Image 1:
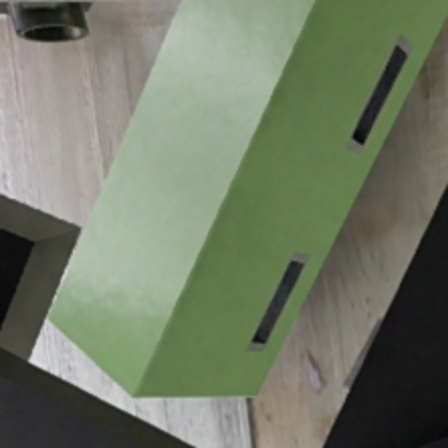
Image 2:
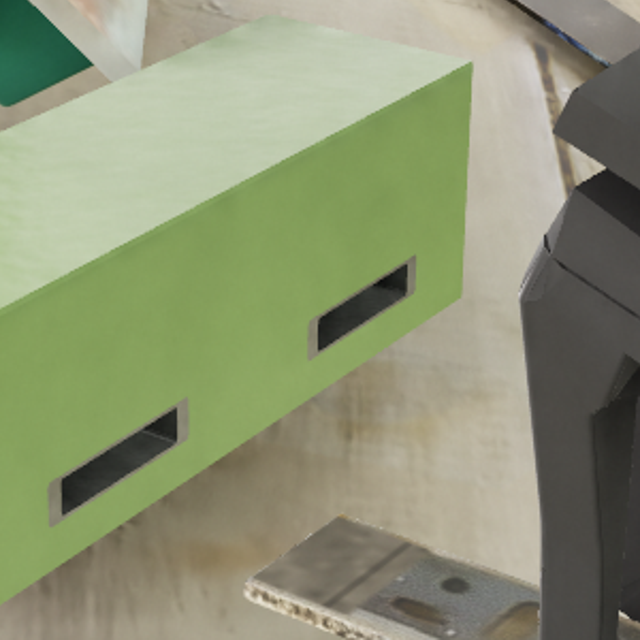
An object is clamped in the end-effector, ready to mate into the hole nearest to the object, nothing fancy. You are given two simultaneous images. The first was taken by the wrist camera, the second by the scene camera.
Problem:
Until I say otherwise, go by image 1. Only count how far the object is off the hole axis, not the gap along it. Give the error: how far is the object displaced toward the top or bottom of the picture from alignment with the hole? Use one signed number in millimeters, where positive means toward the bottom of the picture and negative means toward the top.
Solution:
-3.0 mm
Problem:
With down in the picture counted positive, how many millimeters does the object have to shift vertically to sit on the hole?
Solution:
3.0 mm
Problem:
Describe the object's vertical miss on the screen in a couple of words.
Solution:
Too far up
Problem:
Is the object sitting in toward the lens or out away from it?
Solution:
out
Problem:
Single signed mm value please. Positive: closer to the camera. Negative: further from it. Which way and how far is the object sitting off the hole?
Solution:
-6.2
